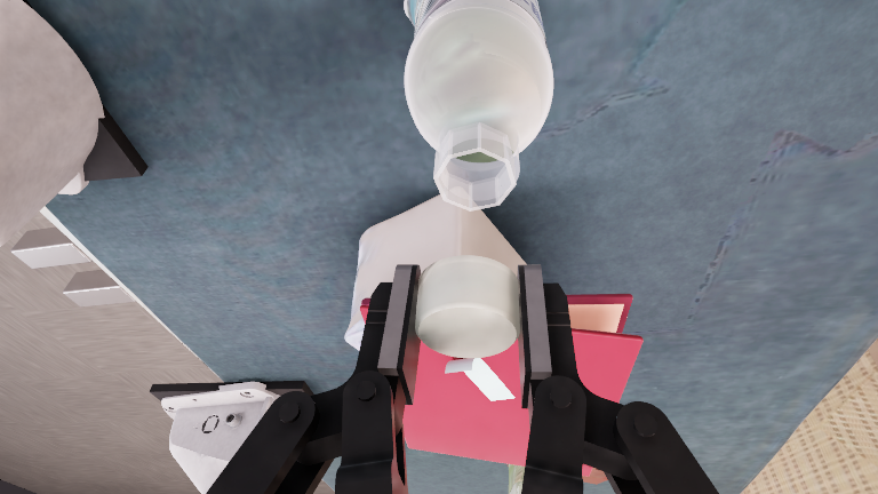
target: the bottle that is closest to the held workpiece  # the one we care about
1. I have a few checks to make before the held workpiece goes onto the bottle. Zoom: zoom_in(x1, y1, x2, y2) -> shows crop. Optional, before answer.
zoom_in(320, 120, 590, 390)
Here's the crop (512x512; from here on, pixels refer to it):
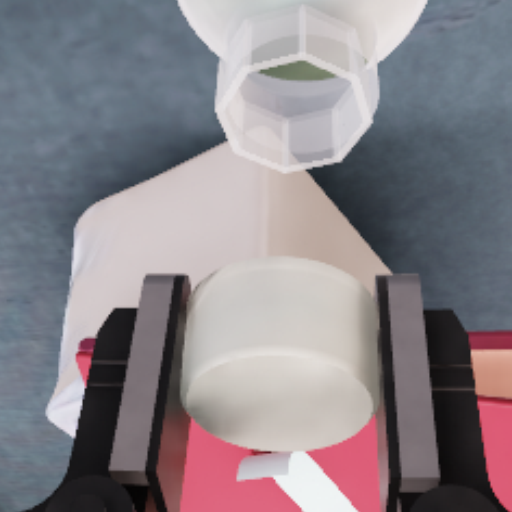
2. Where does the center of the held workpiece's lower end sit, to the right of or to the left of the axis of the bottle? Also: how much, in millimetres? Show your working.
Leading end at x=281, y=317, bottle at x=293, y=116
Gap along the axis ≈ 25.8 mm
Pushed straight on, it lands at x=282, y=205
Its miss has a component of 10.2 px left
Scale that way ≈ 5.71 px/mm
Offset = 10.2 / 5.71 = 1.8 mm
=> left, 1.8 mm
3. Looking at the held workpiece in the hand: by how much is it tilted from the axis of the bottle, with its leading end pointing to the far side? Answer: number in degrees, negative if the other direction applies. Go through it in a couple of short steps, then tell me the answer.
Leading end at x=281, y=317
10 mm back along its center line: x=279, y=368
If it were straight, that would be at x=280, y=367
The difference has a component of 1.0 px to the far side
At about 3.6 px/mm, that's 1.0 / 3.6 = 0.3 mm
Its back end leans asin(0.3 / 10) = 2° that way, so its leading end points to the near side
=> -2
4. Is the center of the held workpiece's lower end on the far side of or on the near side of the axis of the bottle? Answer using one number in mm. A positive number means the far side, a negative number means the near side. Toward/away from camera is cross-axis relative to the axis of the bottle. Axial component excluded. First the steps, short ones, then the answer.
Leading end at x=281, y=317, bottle at x=293, y=116
Gap along the axis ≈ 25.8 mm
Pushed straight on, it lands at x=282, y=205
Its miss has a component of 89.1 px to the far side
Scale that way ≈ 4.17 px/mm
Offset = 89.1 / 4.17 = 21.4 mm
=> +21.4
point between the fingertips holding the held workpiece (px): x=281, y=336
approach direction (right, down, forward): [0.05, -0.74, 0.67]
